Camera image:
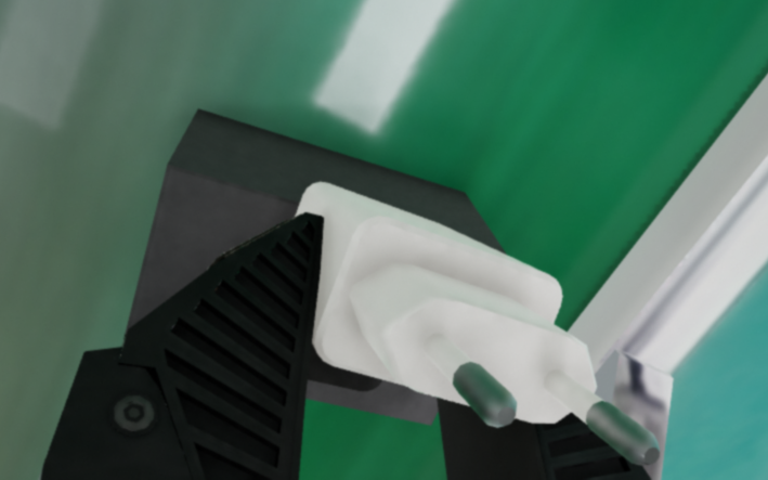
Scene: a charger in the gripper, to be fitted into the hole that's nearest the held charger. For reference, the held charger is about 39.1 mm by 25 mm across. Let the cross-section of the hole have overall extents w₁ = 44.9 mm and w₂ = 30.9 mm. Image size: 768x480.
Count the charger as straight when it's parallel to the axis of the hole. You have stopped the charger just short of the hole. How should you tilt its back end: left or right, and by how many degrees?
Left, 10°
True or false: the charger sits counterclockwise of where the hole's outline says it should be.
False.
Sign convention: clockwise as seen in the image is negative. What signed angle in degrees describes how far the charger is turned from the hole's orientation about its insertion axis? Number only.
-4
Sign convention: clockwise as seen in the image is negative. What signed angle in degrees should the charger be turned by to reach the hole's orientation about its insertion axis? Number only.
4
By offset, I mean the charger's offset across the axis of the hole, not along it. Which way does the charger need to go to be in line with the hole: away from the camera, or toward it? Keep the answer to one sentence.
It needs to go away from the camera.
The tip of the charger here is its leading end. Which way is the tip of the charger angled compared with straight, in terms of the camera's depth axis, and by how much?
Away from the camera, 14°
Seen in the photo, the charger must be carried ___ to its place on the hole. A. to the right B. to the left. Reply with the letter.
B
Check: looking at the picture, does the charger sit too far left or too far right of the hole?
Too far right
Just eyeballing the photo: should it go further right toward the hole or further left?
It should go further left.
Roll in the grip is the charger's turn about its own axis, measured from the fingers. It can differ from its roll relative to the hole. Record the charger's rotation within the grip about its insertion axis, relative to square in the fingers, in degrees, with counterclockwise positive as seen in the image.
+2°
